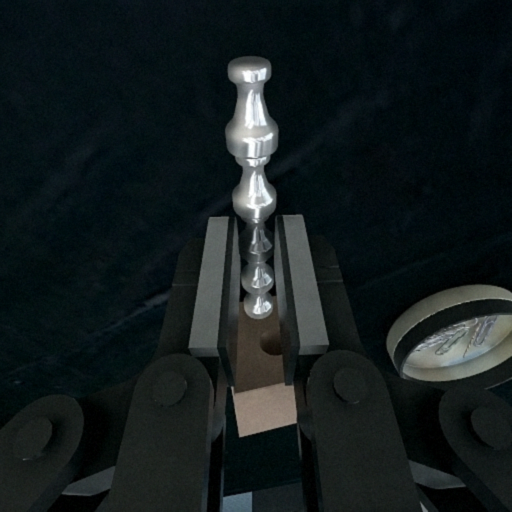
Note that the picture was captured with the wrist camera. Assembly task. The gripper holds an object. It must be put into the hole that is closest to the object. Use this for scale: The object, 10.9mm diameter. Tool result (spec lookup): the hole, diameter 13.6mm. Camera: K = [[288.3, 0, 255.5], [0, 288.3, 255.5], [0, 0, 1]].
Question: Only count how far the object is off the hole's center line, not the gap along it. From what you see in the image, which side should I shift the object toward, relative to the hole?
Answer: The right
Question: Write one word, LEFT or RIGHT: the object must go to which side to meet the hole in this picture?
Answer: RIGHT
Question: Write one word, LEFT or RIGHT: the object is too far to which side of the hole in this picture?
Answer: LEFT
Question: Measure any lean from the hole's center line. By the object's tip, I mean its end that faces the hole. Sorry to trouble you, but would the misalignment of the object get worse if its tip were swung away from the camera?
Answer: Yes
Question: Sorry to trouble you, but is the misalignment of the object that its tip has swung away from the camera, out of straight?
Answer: Yes
